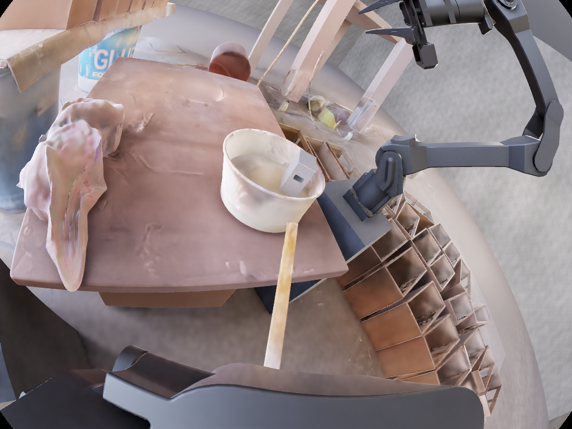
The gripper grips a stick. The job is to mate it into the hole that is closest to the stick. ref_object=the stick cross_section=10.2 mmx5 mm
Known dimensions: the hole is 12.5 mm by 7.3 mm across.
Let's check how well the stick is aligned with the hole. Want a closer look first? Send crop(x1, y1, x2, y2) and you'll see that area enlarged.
crop(250, 140, 350, 240)
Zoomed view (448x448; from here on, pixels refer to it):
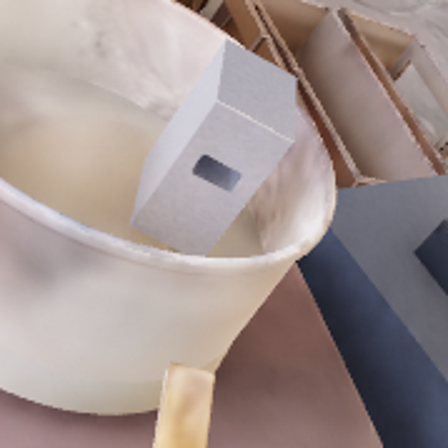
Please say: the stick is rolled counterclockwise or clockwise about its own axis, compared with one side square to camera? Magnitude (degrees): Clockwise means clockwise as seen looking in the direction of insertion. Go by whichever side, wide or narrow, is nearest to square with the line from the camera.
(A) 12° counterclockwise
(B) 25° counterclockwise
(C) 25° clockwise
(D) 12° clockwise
D
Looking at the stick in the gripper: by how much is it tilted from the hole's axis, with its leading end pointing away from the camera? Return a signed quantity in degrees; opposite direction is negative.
1
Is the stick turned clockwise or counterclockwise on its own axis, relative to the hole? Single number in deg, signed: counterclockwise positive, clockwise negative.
12
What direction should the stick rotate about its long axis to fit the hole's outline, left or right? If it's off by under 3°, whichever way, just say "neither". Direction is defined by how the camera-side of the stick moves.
Right
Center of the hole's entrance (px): [216, 173]
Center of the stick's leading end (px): [190, 373]
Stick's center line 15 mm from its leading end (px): [182, 425]
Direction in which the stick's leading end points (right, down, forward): [0.12, -0.67, 0.73]
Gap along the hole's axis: 74.9 mm
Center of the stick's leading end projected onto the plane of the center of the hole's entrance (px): [218, 173]
